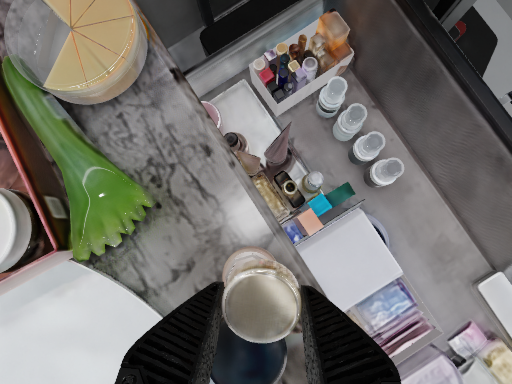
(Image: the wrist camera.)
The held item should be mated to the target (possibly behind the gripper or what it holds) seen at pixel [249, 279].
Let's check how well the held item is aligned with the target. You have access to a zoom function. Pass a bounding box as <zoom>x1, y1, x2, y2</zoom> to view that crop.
<zoom>210, 230, 340, 360</zoom>
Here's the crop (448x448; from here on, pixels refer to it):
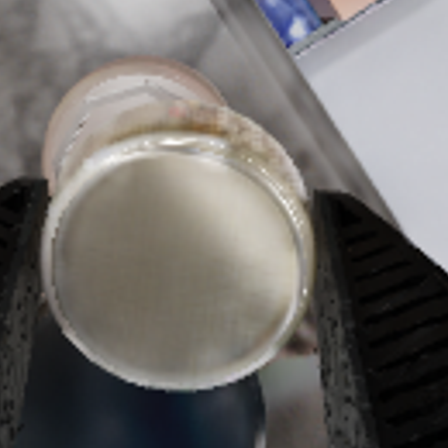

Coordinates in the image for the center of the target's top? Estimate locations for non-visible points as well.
[137, 171]

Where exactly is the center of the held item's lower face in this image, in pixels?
[180, 219]

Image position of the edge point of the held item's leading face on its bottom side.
[181, 337]

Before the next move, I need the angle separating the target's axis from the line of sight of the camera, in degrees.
8.5

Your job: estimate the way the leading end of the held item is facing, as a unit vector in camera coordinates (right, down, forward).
[0.04, -0.17, 0.98]

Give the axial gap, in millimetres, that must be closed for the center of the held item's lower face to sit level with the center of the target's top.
Hard to tell from nearly end-on: about 23 to 44 mm. A side view would settle it.

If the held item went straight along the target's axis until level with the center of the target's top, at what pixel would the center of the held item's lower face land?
[183, 174]

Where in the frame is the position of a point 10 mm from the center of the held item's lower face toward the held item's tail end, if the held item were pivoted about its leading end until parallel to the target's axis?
[178, 233]

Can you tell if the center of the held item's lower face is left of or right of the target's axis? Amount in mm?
7.8 mm right

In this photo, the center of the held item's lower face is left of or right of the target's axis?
right

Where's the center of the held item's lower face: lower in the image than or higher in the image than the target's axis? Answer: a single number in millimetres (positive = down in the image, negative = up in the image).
0.5

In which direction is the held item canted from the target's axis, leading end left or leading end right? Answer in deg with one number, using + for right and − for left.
0.5

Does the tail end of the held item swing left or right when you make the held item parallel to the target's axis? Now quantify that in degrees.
0.5° right

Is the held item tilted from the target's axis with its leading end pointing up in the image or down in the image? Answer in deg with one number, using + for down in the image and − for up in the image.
-15.9

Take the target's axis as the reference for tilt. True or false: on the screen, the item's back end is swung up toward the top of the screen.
False

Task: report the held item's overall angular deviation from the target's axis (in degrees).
15.9
